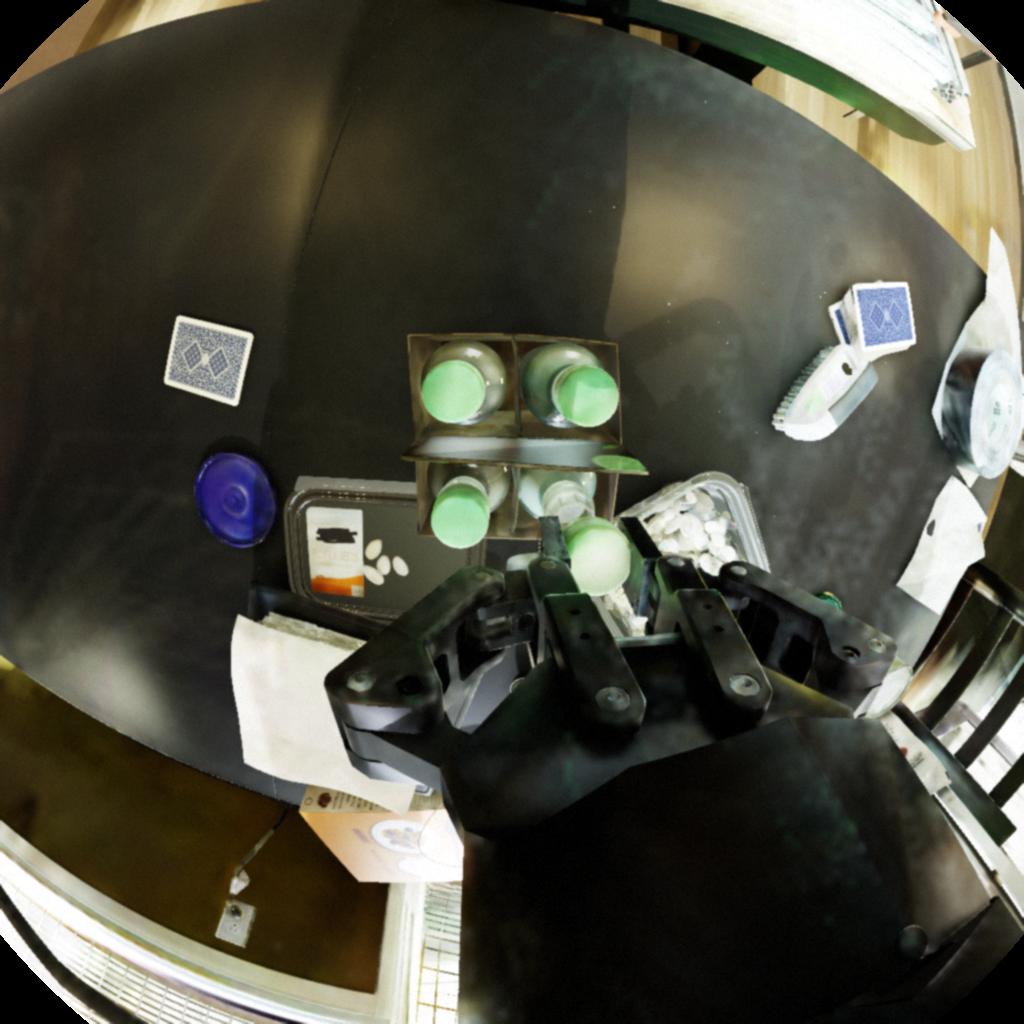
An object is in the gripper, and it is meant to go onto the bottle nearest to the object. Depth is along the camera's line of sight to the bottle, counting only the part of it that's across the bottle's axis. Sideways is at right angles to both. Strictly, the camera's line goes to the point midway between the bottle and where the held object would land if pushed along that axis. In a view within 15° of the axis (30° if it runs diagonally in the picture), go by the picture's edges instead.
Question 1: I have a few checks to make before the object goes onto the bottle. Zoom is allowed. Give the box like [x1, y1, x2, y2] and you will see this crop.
[470, 430, 630, 590]
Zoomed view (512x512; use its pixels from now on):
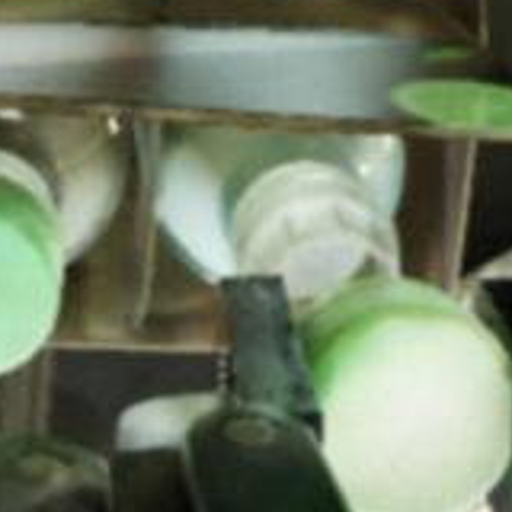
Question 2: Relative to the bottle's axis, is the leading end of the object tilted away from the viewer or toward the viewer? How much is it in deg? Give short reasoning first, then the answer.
Leading end at (379, 382)
10 mm back along its center line: (395, 403)
If it were straight, that would be at (396, 419)
The difference has a component of 13.8 px toward the viewer
At about 8.03 px/mm, that's 13.8 / 8.03 = 1.7 mm
Its back end leans asin(1.7 / 10) = 10° that way, so its leading end points away from the viewer
Answer: Away, 10 degrees
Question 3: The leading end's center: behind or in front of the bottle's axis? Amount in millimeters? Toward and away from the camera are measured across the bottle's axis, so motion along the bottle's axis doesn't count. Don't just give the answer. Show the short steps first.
Leading end at (379, 382), bottle at (335, 300)
Gap along the axis ≈ 34.5 mm
Pushed straight on, it lands at (331, 280)
Its miss has a component of 20.0 px toward the viewer
Scale that way ≈ 6.68 px/mm
Offset = 20.0 / 6.68 = 3.0 mm
Answer: In front, 3.0 mm
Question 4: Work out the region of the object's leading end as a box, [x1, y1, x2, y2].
[272, 275, 483, 485]
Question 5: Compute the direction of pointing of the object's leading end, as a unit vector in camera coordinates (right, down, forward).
[-0.02, -0.15, 0.99]
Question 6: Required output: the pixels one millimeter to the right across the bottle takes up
7.2
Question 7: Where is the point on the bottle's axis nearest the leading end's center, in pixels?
(382, 405)
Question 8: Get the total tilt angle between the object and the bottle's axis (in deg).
11 degrees
